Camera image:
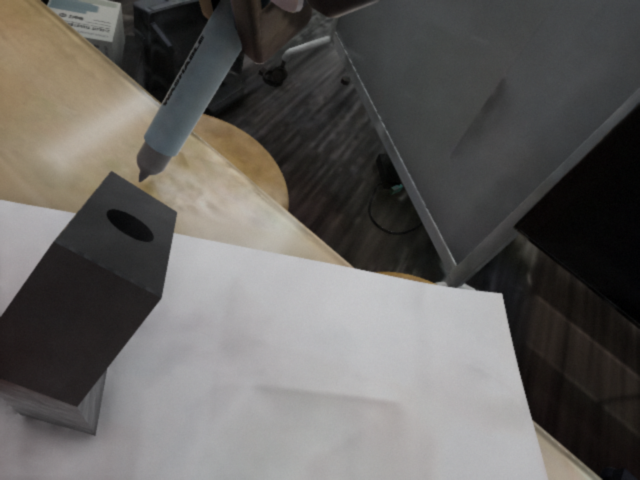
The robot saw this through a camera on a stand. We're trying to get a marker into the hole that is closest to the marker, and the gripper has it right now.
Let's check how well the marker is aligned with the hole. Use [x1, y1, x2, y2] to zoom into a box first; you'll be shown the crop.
[10, 20, 270, 280]
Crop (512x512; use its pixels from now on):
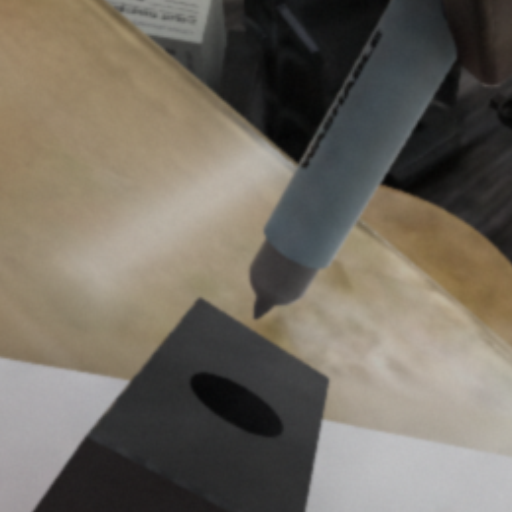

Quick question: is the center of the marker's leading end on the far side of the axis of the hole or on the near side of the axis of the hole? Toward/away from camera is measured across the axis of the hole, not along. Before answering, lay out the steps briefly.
Leading end at (255, 318), hole at (238, 404)
Gap along the axis ≈ 12.2 mm
Pushed straight in, it lands at (212, 377)
Its miss has a component of 9.4 px to the far side
Scale that way ≈ 2.41 px/mm
Offset = 9.4 / 2.41 = 3.9 mm
So: far side

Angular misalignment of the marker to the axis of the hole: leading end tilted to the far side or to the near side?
far side

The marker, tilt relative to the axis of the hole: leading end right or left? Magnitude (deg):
right, 4 degrees
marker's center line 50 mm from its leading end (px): (418, 39)
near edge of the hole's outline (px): (227, 421)
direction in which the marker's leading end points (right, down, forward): [-0.61, 0.68, 0.42]
